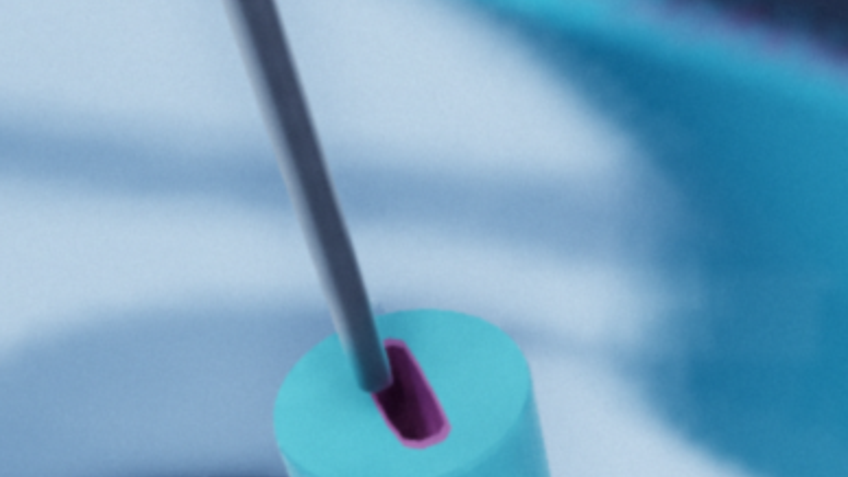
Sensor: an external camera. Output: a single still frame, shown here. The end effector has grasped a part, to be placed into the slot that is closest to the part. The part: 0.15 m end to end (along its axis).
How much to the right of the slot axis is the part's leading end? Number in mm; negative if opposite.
-1.9

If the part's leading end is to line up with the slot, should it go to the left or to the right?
right

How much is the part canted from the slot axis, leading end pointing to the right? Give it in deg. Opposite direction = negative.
+1

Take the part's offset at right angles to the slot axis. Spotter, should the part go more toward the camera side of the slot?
Yes
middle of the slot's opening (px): (402, 392)
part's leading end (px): (371, 376)
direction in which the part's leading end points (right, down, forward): [0.07, 0.71, 0.70]
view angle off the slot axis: 48°
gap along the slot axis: 0.7 mm
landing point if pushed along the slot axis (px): (373, 382)
